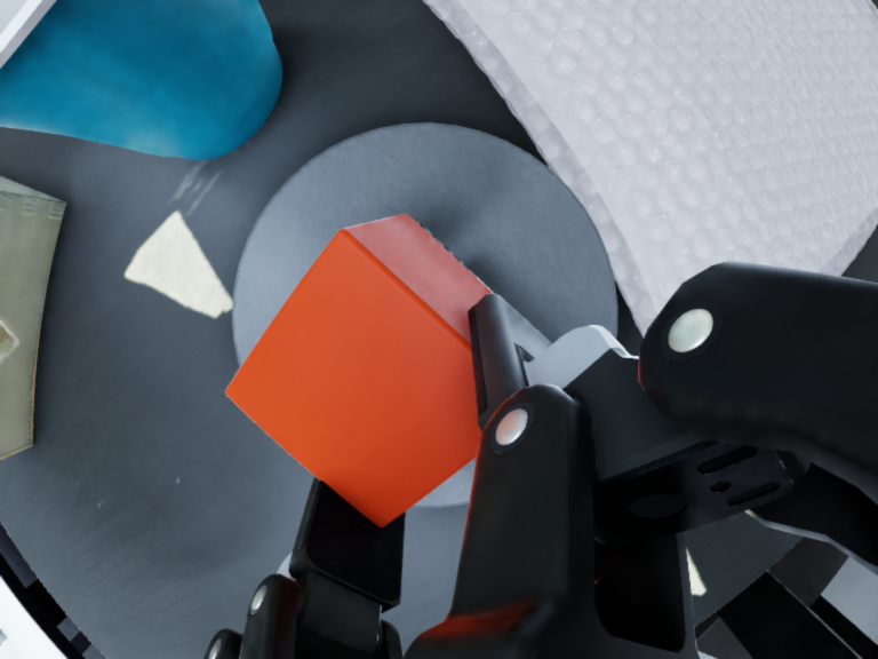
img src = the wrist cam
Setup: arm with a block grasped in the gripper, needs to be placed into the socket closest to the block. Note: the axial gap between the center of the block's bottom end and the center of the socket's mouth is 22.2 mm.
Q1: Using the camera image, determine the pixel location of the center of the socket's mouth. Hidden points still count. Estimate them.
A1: [421, 322]
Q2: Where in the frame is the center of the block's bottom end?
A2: [414, 328]
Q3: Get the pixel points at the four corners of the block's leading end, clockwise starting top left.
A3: [405, 211], [531, 328], [422, 429], [310, 328]
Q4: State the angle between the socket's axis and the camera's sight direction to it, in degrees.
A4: 6 degrees
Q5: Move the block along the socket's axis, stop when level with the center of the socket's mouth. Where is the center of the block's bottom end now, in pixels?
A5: [418, 321]
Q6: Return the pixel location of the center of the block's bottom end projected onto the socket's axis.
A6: [416, 329]
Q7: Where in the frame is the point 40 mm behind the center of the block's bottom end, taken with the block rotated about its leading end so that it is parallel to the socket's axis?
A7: [399, 350]
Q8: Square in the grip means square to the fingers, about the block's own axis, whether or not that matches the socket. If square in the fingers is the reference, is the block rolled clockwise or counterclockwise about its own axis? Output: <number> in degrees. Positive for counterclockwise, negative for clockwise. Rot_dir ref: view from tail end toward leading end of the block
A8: +1
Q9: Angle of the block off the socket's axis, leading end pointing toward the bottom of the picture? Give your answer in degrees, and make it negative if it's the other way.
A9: -12
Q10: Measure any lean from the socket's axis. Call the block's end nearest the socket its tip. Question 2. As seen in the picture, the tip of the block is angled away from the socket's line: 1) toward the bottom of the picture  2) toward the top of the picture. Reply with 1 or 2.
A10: 2
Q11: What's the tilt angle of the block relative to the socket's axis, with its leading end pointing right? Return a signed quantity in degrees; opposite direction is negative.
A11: +9
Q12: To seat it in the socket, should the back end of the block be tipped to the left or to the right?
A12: right
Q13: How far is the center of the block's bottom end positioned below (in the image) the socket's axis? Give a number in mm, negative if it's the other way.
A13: -0.2
